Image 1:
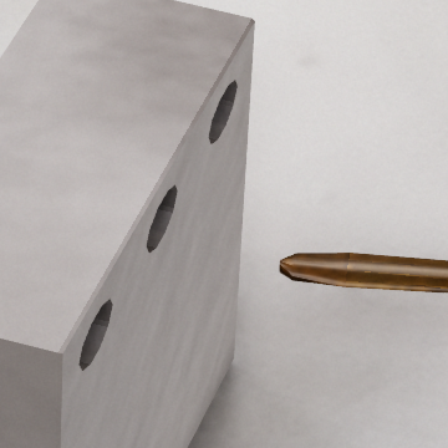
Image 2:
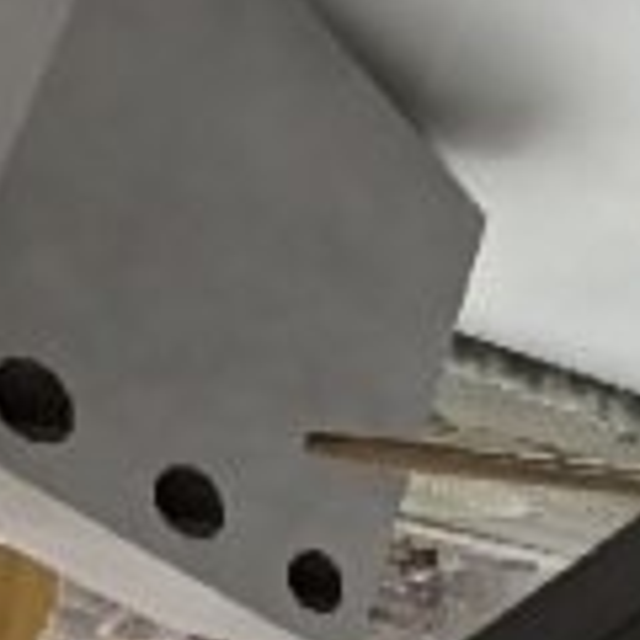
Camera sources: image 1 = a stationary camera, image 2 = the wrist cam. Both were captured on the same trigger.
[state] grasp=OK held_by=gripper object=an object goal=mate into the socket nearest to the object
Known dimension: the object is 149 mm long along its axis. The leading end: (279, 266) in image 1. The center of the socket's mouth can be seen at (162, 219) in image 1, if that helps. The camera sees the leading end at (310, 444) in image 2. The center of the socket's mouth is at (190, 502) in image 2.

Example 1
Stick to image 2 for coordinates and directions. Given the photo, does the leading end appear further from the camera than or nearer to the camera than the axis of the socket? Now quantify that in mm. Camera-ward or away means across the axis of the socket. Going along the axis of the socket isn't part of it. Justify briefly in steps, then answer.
Image 2: leading end at (310, 444), socket at (190, 502)
Image 1: leading end at (279, 266), socket at (162, 219)
Let g be the gap along the axis, d the offset away from image 2's camera, and s the offset downward in image 2
s ≈ -7.8 mm
In image 2 it looks 11.1 mm out along the axis: 0.77 g + 0.64 d + 0.02 s = 11.1
In image 1 it looks 17.8 mm out along the axis: 0.97 g - 0.13 d - 0.2 s = 17.8
Solving: g = 16.4 mm, d = -2.2 mm
Answer: 2.2 mm nearer
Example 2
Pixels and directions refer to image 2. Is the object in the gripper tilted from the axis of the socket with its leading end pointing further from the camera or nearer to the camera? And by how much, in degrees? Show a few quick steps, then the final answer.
If it were straight, the object would be seen about 55° from end-on
It's seen about 43° from end-on
Its tail end leans 55 - 43 = 12° nearer to the camera, so its leading end points further from the camera
Answer: 12° further
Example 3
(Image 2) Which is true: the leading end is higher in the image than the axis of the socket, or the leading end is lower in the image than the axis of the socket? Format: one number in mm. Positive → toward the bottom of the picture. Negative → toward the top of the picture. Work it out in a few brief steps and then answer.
Leading end at (310, 444), socket at (190, 502)
Gap along the axis ≈ 16.4 mm
Pushed straight in, it lands at (187, 429)
Its miss has a component of 72.3 px toward the top of the picture
Scale that way ≈ 9.24 px/mm
Offset = 72.3 / 9.24 = 7.8 mm
Answer: -7.8
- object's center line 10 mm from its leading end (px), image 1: (349, 270)
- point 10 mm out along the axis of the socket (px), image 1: (229, 236)
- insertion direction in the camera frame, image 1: [-0.96, -0.23, 0.15]
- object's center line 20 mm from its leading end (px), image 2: (456, 462)
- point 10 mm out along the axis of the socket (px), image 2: (263, 514)
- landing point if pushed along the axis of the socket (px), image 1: (170, 239)
